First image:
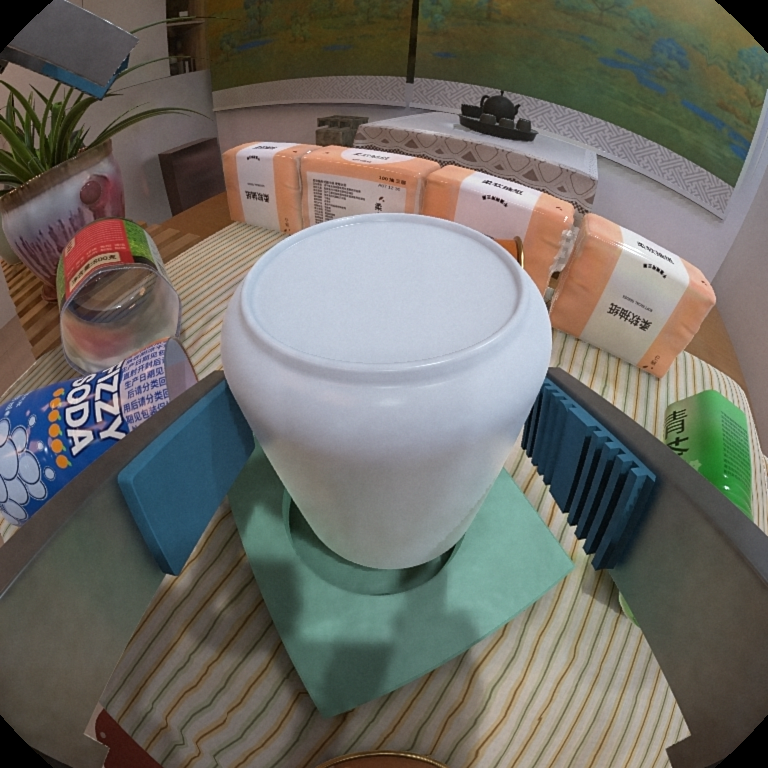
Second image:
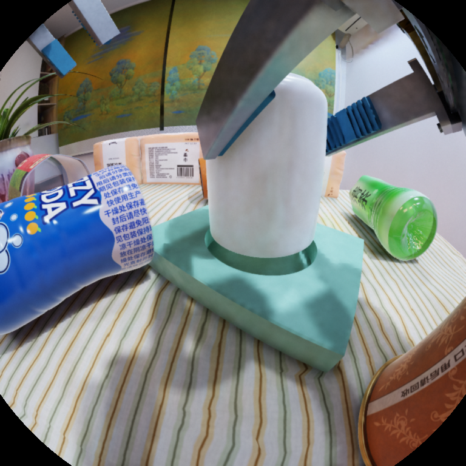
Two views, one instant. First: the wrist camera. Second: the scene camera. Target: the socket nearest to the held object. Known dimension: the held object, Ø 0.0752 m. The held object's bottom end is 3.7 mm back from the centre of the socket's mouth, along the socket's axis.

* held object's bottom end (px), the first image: x=390, y=480
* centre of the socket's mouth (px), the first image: x=376, y=502
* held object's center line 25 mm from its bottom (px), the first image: x=389, y=450
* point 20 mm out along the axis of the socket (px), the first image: x=378, y=482
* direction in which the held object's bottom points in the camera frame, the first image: [0.03, 0.65, 0.76]
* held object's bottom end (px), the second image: x=262, y=227
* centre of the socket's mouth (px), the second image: x=262, y=238
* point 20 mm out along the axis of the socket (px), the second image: x=265, y=211
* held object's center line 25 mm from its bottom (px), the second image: x=264, y=194
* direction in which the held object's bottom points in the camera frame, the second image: [0.02, 0.87, 0.50]
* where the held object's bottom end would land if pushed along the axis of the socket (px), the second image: x=262, y=231
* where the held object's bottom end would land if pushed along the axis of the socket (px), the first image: x=389, y=483
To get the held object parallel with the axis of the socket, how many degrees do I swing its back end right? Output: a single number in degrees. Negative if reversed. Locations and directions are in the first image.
5
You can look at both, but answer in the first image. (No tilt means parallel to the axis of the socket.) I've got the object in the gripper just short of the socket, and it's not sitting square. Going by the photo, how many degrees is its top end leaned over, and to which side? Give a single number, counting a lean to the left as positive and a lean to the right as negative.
5°
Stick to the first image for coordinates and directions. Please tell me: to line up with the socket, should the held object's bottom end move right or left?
left
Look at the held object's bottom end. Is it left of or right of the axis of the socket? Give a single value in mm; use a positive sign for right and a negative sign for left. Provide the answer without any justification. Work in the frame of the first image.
4
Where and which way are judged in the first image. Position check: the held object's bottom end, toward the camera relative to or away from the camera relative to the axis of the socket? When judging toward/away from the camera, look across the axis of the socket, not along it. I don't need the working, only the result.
away
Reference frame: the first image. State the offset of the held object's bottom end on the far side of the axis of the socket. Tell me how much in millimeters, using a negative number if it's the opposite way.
9
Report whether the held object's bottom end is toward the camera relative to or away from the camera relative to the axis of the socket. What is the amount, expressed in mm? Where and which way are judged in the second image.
away, 10 mm
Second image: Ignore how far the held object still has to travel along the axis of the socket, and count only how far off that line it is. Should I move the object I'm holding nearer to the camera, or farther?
I should move it nearer.
